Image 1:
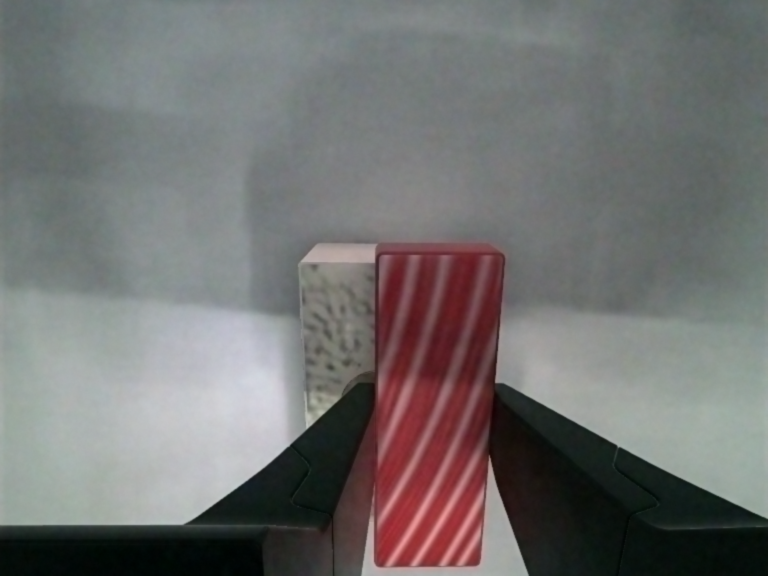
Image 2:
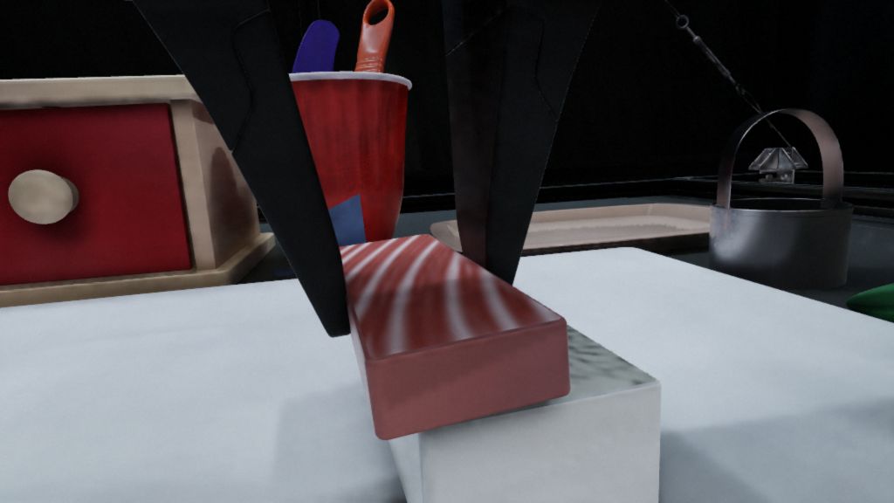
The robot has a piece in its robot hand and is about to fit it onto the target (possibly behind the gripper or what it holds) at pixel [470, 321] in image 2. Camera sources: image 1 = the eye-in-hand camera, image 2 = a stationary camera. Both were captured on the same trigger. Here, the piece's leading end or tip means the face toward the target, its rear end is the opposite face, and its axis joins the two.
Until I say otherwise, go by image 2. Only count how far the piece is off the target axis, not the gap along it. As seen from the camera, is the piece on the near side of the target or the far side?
near
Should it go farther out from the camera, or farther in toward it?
Farther out from the camera, 5 mm.
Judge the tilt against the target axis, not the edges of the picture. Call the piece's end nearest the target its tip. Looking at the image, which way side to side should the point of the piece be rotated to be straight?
Left
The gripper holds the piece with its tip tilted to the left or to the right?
The tip is tilted to the right.
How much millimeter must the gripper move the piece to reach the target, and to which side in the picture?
10 mm to the right
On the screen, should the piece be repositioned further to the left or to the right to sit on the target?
It should be repositioned further to the right.
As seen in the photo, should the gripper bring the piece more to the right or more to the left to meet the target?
It should bring it more to the right.
